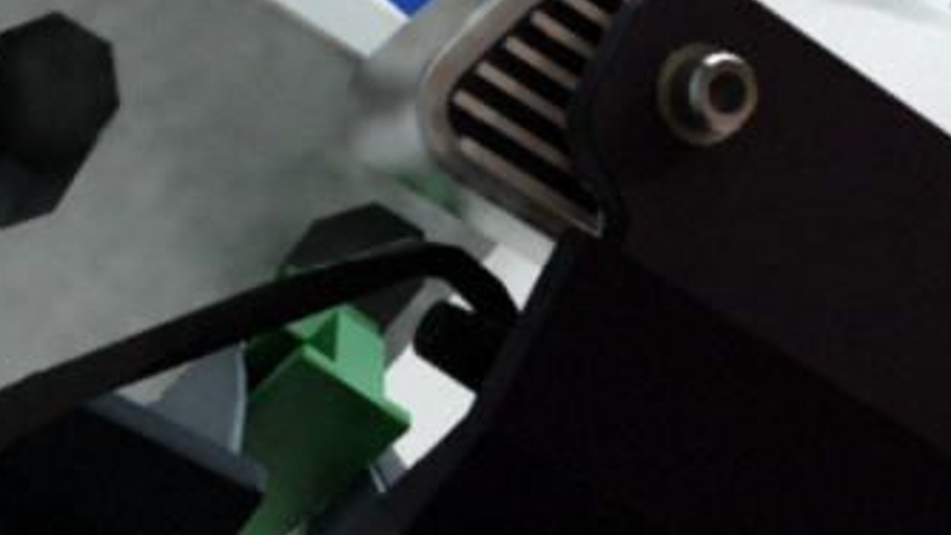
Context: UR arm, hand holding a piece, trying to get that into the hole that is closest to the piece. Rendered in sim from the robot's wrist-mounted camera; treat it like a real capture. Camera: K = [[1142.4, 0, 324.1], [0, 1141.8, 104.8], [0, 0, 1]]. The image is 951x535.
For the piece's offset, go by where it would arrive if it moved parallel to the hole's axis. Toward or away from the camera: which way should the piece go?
Toward the camera
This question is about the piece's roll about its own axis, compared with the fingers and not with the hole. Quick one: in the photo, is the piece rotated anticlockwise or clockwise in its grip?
It's rotated clockwise in its grip.
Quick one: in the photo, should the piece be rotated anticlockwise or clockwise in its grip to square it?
It should be rotated anticlockwise in its grip.
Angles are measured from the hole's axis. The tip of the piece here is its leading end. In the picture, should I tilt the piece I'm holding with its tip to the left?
No
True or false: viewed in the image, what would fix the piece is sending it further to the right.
True
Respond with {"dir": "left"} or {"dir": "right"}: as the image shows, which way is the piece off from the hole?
{"dir": "left"}
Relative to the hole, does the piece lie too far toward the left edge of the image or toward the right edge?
It lies too far toward the left edge.
